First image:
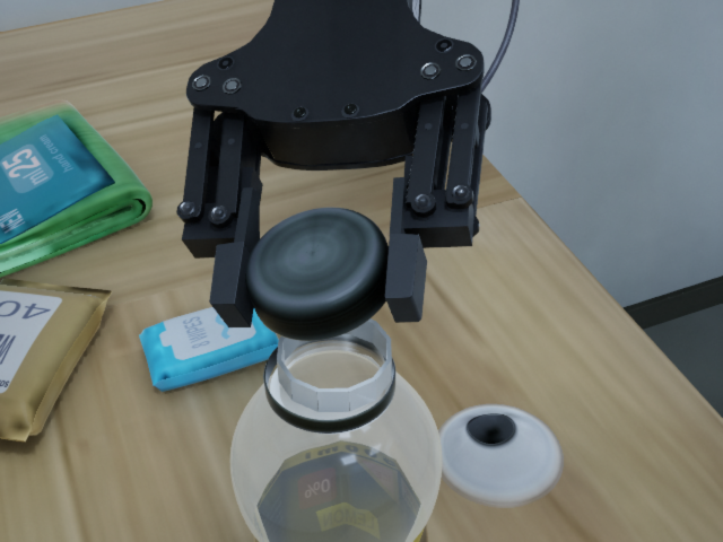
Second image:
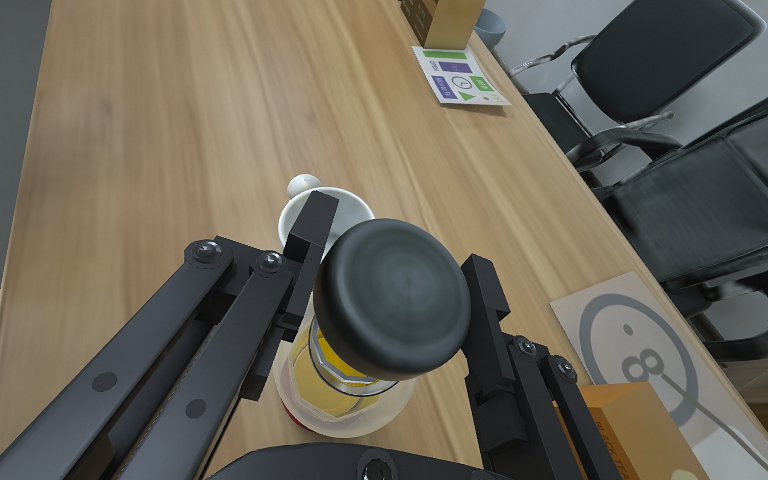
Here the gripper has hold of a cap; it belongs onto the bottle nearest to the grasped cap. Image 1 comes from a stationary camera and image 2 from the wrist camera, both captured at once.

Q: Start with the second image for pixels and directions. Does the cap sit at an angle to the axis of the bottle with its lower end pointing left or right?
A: left
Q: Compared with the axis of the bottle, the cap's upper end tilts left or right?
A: right
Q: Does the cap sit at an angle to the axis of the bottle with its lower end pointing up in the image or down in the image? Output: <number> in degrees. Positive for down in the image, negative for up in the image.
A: 5
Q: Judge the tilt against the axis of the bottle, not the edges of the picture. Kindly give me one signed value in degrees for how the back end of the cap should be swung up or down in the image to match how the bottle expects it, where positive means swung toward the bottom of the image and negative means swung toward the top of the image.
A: +5°
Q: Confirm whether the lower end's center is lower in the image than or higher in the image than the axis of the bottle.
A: higher
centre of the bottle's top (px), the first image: [334, 349]
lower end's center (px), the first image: [324, 284]
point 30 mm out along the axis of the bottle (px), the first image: [330, 274]
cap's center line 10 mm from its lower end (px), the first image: [315, 260]
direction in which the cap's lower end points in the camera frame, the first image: [0.23, 0.67, 0.71]
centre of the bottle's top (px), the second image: [364, 327]
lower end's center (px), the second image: [386, 300]
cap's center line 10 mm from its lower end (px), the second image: [403, 286]
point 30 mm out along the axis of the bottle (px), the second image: [381, 303]
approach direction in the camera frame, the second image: [-0.21, 0.46, 0.86]
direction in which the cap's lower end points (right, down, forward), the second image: [-0.42, 0.51, 0.75]
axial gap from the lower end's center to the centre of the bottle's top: 28 mm
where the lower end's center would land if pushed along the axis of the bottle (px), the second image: [369, 322]
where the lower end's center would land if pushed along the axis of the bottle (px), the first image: [327, 353]
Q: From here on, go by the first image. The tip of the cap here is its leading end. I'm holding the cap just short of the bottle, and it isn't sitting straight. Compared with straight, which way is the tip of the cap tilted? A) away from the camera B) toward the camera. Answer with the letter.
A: A
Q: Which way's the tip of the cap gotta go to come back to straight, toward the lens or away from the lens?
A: Toward
